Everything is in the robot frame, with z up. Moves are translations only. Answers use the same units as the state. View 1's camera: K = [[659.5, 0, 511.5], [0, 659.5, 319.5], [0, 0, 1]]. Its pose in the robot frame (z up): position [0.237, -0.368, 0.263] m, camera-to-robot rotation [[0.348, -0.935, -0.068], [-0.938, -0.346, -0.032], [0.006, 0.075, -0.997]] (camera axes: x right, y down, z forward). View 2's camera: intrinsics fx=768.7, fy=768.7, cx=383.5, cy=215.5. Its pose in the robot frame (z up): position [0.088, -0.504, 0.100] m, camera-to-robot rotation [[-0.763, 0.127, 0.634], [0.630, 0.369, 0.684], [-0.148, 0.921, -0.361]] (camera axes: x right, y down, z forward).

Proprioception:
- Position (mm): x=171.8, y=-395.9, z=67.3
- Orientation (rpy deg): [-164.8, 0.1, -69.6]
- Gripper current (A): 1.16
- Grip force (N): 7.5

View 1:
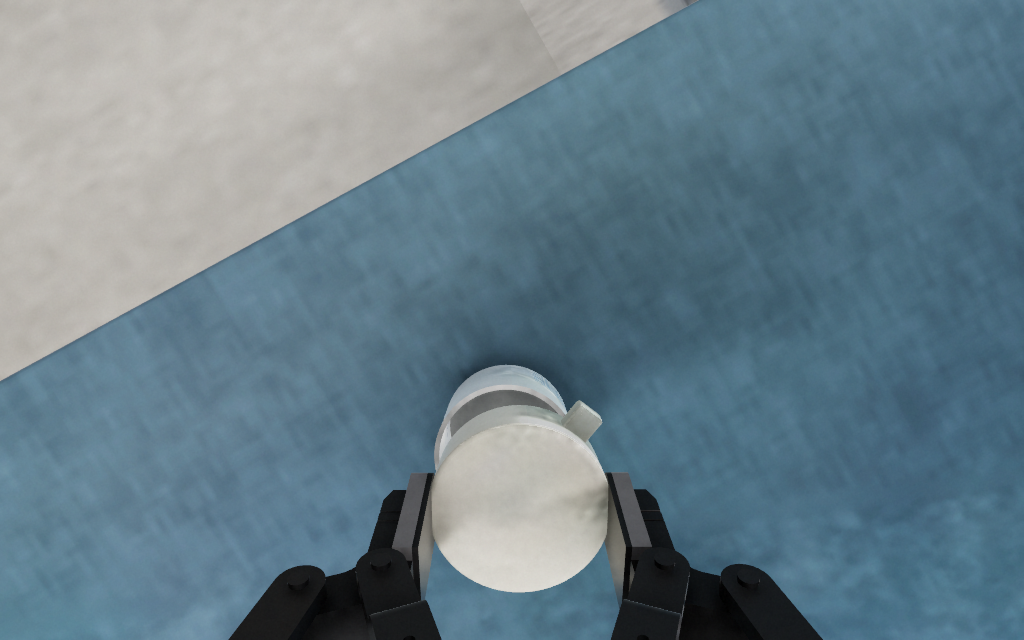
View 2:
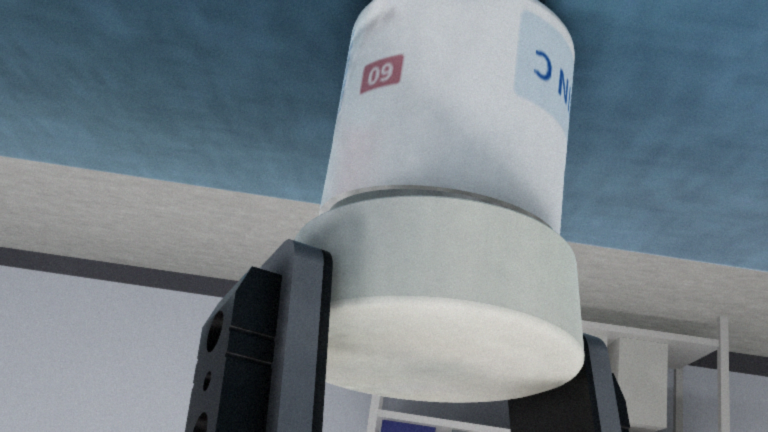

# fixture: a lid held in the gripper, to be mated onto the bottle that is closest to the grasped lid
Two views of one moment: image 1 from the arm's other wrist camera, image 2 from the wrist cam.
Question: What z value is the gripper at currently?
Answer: 67.3

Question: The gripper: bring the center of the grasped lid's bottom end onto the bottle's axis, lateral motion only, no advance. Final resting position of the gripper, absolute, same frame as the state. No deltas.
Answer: x=176.3, y=-389.9, z=67.3

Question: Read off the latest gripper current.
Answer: 1.16 A

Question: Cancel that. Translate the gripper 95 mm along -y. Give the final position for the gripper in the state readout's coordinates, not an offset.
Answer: x=171.8, y=-490.9, z=67.3
